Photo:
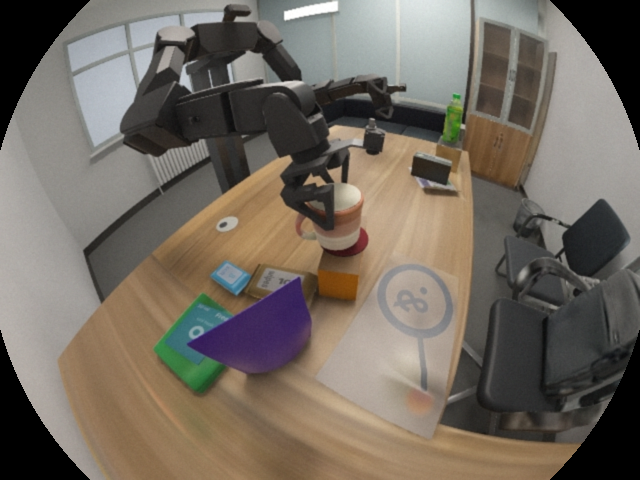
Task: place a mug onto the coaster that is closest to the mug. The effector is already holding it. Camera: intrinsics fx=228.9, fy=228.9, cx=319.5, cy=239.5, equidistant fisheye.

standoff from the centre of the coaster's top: 13.5 mm
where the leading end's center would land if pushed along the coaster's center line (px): (337, 240)
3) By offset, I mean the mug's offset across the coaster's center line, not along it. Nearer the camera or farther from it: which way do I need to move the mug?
Farther from it.
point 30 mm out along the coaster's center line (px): (343, 224)
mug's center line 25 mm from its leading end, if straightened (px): (337, 224)
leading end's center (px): (337, 235)
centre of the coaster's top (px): (343, 237)
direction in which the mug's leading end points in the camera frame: [0.11, 0.73, 0.68]
